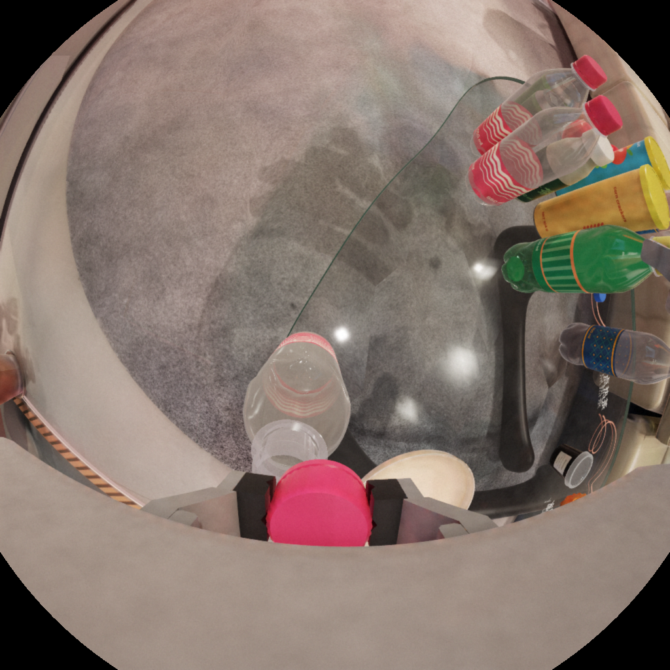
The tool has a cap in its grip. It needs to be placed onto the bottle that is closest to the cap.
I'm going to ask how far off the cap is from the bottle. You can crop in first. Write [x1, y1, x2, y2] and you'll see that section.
[250, 370, 450, 570]
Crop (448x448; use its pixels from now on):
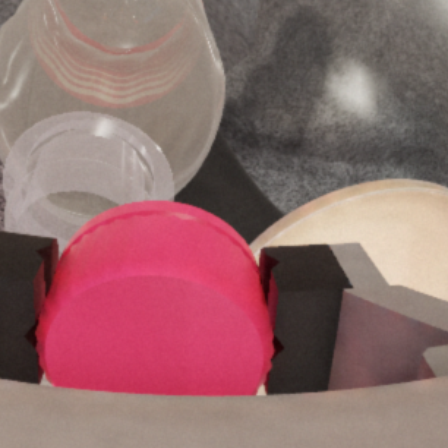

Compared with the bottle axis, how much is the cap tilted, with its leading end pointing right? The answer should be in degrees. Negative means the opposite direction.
+4

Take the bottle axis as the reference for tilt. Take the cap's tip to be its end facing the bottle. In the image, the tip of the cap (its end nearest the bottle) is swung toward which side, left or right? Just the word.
right

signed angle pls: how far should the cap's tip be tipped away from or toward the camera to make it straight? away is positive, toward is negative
-11°

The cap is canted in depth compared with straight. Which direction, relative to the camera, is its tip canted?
Away from the camera

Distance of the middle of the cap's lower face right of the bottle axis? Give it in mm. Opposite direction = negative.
+13
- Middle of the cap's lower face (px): (158, 290)
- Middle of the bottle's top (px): (79, 243)
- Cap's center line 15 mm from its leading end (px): (154, 345)
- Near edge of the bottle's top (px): (81, 180)
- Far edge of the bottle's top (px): (77, 298)
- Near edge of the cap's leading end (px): (167, 200)
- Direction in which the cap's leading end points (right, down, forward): [-0.02, 0.07, 1.00]
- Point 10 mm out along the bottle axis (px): (73, 281)
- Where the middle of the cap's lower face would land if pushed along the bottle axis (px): (156, 248)
